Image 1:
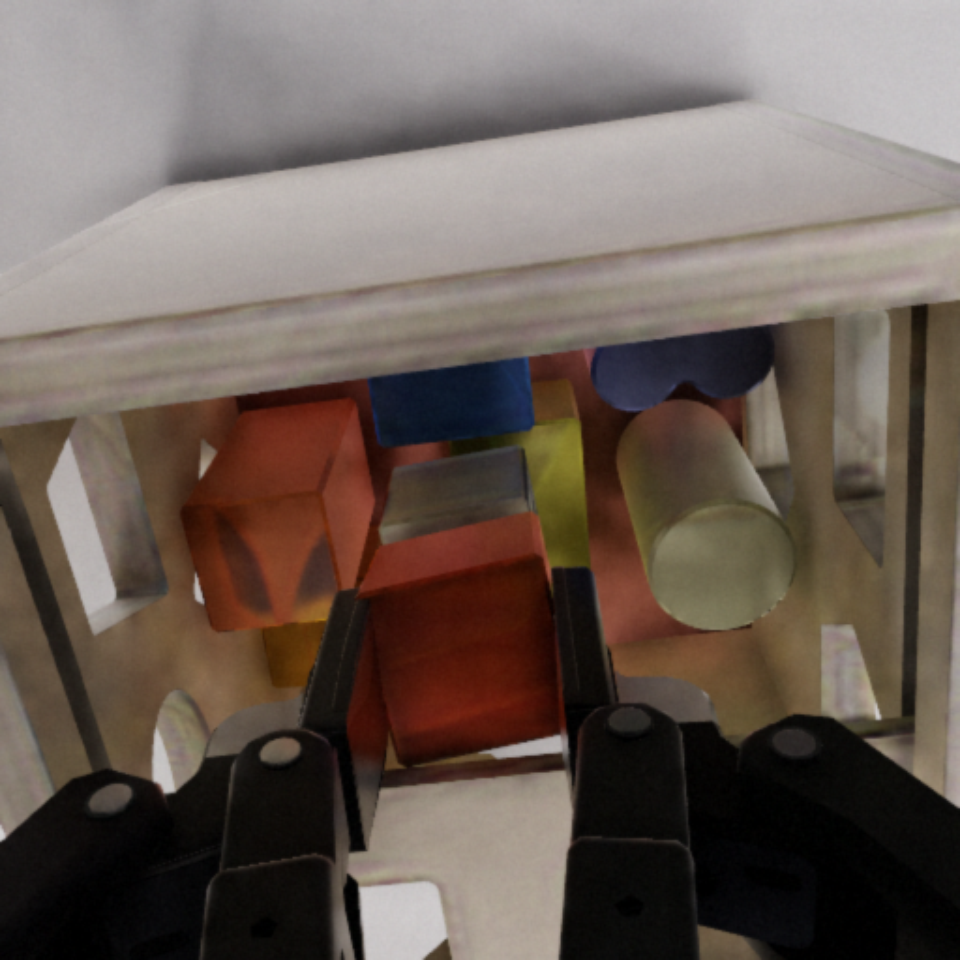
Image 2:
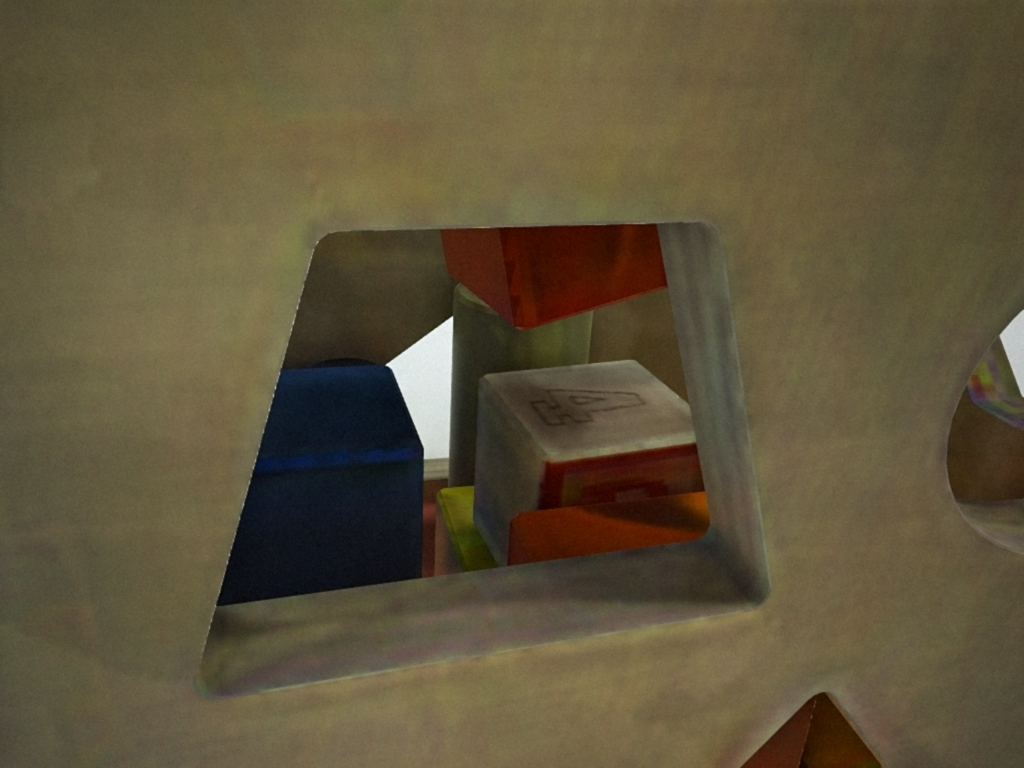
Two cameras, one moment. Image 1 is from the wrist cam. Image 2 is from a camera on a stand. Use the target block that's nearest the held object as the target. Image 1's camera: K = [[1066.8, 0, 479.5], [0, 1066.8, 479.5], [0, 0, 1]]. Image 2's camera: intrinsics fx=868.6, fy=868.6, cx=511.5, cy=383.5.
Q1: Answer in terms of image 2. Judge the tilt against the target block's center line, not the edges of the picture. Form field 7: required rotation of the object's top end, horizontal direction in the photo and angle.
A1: Right, 11.2°

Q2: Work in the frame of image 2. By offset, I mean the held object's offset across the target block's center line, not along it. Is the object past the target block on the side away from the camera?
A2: Yes

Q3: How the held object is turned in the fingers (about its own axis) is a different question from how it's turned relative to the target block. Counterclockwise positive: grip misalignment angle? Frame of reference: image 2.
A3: +9.0°

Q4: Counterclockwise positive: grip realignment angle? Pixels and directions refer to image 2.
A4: -9.0°

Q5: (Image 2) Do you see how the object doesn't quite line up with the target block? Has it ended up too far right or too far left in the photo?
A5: It's ended up too far left.

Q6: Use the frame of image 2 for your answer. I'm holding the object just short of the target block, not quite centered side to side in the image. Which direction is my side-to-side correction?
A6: Rightward.

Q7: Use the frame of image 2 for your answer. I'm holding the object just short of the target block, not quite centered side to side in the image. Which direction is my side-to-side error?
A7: Leftward.

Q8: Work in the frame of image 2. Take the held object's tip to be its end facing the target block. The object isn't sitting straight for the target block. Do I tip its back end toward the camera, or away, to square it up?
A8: Away

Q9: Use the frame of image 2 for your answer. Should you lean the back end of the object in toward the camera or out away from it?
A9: away

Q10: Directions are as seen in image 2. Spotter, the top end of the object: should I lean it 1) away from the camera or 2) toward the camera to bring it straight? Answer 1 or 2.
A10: 1

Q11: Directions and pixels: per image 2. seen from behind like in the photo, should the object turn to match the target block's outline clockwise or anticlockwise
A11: clockwise

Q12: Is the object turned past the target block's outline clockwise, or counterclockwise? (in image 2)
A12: counterclockwise
